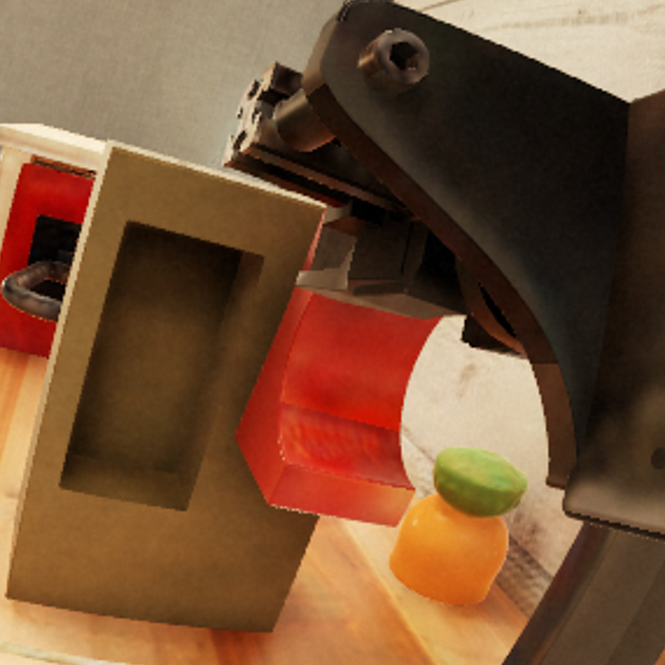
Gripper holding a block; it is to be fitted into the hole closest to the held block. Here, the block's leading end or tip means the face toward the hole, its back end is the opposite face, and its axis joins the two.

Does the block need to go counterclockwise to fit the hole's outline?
Yes
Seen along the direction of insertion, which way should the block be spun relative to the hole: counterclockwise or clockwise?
It should be spun counterclockwise.
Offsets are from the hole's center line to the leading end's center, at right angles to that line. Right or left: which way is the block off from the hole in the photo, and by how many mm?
Right, 40 mm
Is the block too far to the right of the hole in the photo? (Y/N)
Y
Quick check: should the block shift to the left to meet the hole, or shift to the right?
It should shift to the left.
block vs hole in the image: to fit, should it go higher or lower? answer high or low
low
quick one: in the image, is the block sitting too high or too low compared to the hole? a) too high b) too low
a
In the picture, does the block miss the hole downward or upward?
It misses upward in the picture.
